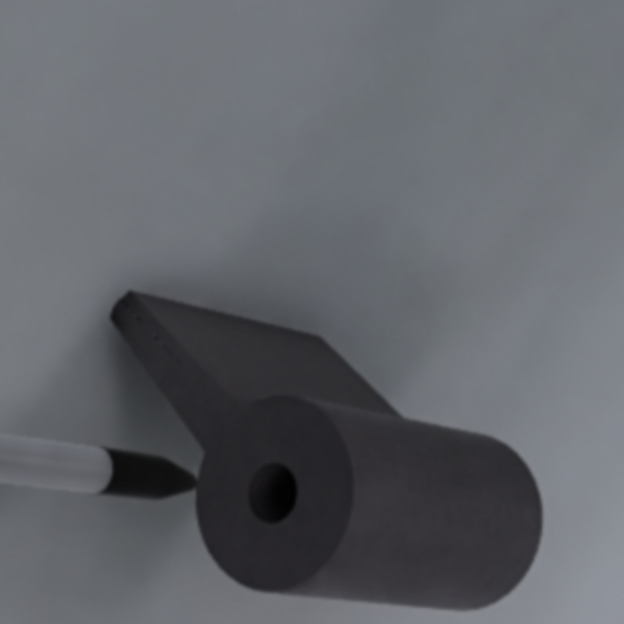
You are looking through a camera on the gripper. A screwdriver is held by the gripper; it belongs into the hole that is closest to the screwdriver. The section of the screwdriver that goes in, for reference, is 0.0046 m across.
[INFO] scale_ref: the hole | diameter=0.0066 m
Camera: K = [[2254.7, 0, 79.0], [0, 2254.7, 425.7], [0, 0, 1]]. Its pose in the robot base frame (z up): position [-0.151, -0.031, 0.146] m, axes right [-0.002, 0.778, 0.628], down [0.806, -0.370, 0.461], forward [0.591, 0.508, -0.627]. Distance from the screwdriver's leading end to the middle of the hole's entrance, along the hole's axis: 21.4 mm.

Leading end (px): (192, 482)
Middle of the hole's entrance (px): (272, 493)
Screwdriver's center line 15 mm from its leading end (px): (94, 469)
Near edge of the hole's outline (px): (297, 496)
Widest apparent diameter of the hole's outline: 61 px
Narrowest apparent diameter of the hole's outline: 49 px
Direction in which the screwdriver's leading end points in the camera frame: [0.65, 0.10, 0.75]
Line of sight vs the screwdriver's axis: 38 degrees
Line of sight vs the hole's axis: 37 degrees
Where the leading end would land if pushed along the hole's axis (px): (317, 501)
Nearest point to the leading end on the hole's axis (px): (146, 474)
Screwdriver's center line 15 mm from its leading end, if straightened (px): (93, 467)

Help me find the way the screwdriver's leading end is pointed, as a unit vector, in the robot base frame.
[0.52, 0.85, -0.01]

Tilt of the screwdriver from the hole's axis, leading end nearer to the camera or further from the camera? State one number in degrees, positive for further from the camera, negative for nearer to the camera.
1

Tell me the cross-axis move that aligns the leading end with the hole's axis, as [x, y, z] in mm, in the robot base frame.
[1.8, -1.1, -5.7]

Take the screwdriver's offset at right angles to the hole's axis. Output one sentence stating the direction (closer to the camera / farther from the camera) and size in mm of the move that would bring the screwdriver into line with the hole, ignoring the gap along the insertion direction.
Move it 6 mm farther from the camera.
